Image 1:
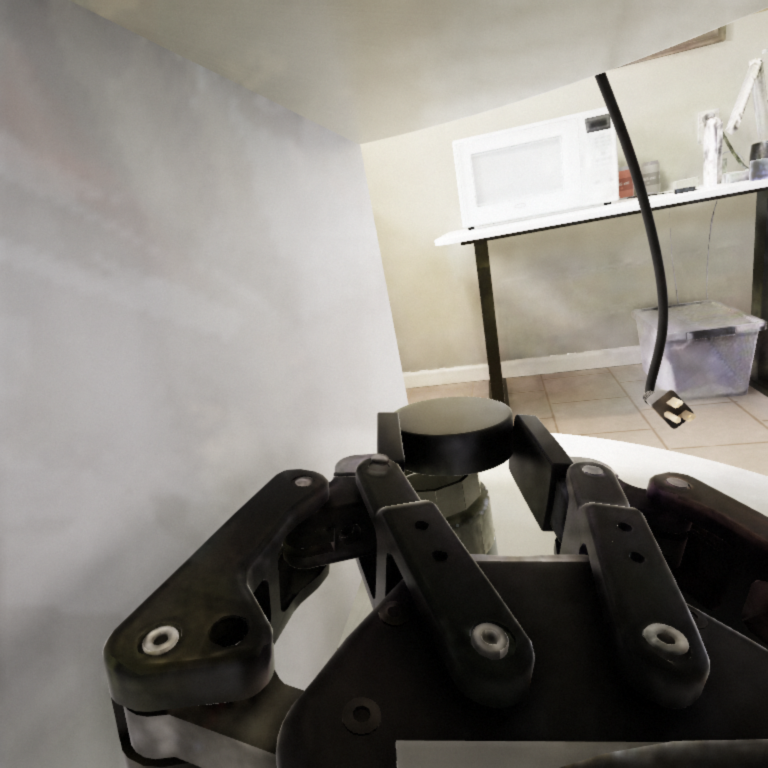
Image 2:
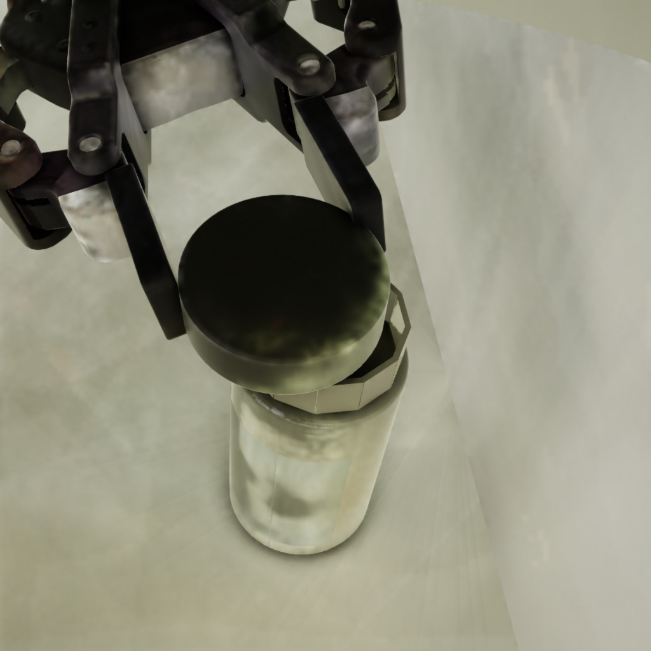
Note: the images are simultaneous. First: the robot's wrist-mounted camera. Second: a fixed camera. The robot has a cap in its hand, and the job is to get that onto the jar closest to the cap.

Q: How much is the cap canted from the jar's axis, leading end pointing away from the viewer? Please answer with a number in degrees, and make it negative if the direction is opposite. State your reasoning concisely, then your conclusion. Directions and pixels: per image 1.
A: If it were straight, the cap would be seen about 64° from end-on
It's seen about 67° from end-on
Its back end leans 67 - 64 = 3° away from the viewer, so its leading end points toward the viewer
So: -3

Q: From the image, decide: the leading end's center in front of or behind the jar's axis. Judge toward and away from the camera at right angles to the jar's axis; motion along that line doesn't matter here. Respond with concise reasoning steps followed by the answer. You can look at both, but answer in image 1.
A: Image 1: leading end at (451, 450), jar at (425, 465)
Image 2: leading end at (284, 309), jar at (327, 315)
Let g be the gap along the axis, d the offset away from image 1's camera, and s the offset to the right in image 1
s ≈ 10.3 mm
In image 1 it looks 3.5 mm out along the axis: 0.89 g + 0.46 d - 0.01 s = 3.5
In image 2 it looks -0.1 mm out along the axis: 0.61 g - 0.72 d - 0.33 s = -0.1
Solving: g = 4.5 mm, d = -0.8 mm
So: In front

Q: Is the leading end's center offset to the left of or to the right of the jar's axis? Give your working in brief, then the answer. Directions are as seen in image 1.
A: Leading end at (451, 450), jar at (425, 465)
Gap along the axis ≈ 4.5 mm
Pushed straight on, it lands at (453, 461)
Its miss has a component of 28.0 px to the right
Scale that way ≈ 2.72 px/mm
Offset = 28.0 / 2.72 = 10.3 mm
So: Right

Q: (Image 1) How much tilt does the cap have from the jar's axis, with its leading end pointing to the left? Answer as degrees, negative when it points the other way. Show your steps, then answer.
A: Leading end at (451, 450)
10 mm back along its center line: (449, 425)
If it were straight, that would be at (447, 425)
The difference has a component of 1.7 px to the right
At about 2.81 px/mm, that's 1.7 / 2.81 = 0.6 mm
Its back end leans asin(0.6 / 10) = 3° that way, so its leading end points to the left
So: 3

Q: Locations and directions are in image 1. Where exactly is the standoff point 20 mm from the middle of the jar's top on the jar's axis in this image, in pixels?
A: (416, 415)

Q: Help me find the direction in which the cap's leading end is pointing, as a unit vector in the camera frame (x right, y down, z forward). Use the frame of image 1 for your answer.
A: [0.12, 0.96, 0.24]

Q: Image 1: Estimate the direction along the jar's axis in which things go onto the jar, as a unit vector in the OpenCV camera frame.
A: [0.18, 0.94, 0.30]

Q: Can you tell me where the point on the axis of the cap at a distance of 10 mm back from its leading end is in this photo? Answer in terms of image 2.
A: (284, 283)

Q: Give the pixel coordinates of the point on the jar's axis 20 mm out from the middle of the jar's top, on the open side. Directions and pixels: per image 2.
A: (335, 258)

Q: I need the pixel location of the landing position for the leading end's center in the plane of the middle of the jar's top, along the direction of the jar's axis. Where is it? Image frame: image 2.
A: (283, 322)

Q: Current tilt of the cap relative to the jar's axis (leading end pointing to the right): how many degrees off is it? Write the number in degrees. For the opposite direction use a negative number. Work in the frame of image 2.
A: 2

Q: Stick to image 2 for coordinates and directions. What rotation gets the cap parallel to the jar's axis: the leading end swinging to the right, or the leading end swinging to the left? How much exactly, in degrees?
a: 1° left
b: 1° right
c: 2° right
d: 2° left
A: d
